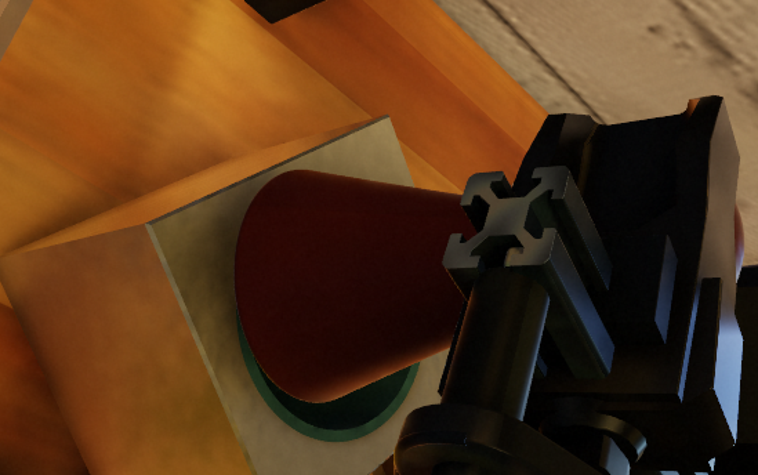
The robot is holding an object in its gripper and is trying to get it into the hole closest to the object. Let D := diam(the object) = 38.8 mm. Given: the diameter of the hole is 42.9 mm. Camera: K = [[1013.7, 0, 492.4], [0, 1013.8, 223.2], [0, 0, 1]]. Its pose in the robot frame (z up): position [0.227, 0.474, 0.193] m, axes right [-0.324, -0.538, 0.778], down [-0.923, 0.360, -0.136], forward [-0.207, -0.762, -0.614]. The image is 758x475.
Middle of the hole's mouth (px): (339, 313)
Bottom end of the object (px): (310, 285)
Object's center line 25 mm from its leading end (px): (439, 268)
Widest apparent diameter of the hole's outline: 230 px
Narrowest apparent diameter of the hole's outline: 170 px
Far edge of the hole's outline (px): (416, 302)
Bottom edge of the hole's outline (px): (353, 428)
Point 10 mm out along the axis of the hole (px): (377, 309)
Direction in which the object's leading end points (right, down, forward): [-0.89, 0.13, 0.45]
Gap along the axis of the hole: 12.2 mm
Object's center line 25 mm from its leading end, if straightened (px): (420, 269)
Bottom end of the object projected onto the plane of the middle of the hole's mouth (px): (263, 292)
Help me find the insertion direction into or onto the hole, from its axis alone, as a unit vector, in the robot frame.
[0.00, 0.00, -1.00]
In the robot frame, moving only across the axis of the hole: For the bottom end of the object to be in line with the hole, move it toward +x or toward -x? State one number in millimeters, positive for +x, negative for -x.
-10.9
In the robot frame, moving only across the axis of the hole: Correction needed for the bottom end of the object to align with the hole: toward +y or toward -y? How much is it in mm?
-y, 14.3 mm
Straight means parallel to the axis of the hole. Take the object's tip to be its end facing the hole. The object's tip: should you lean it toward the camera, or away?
away
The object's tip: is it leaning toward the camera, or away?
toward
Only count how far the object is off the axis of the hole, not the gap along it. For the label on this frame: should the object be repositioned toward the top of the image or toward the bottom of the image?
Bottom
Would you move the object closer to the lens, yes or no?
No
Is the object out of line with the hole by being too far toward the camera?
Yes
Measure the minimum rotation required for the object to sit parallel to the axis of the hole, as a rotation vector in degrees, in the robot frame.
[-11, 4, 0]
